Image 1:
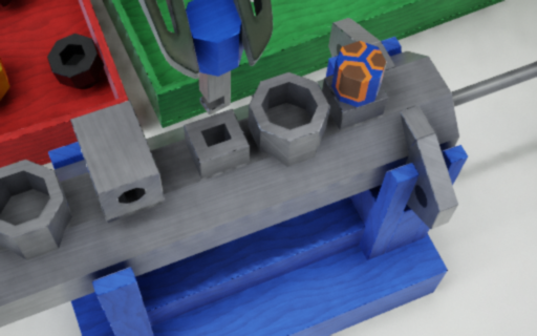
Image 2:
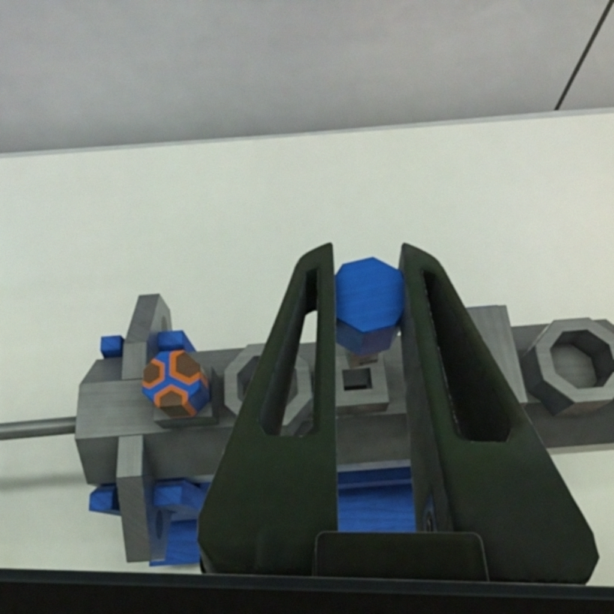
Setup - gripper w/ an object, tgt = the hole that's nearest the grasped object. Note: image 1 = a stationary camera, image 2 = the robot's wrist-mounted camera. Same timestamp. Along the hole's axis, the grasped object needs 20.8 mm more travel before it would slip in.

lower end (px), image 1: (215, 103)
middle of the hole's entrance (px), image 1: (216, 135)
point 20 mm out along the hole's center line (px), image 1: (215, 103)
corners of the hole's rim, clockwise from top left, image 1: (200, 131), (224, 122), (232, 138), (207, 147)
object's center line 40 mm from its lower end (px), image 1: (213, 22)
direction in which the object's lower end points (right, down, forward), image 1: [-0.05, 0.48, 0.87]
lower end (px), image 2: (360, 355)
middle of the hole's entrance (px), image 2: (357, 379)
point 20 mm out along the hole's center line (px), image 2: (360, 359)
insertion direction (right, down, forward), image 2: [0.04, 0.39, 0.92]
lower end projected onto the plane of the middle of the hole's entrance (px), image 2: (357, 376)
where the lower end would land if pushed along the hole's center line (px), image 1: (216, 136)
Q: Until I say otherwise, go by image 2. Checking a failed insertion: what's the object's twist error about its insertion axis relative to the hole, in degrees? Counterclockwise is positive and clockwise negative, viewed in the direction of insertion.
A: 9.1°
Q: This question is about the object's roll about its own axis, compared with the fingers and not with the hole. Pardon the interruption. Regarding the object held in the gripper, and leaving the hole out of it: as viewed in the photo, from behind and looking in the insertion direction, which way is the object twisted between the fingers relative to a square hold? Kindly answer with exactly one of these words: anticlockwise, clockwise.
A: anticlockwise
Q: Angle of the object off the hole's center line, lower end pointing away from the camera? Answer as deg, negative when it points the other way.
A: +0.8
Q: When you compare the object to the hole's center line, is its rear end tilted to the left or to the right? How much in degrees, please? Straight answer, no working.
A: left, 0.7°
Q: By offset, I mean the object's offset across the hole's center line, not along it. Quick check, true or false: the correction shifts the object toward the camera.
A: True
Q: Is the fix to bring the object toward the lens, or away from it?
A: Toward the lens, 1 mm.
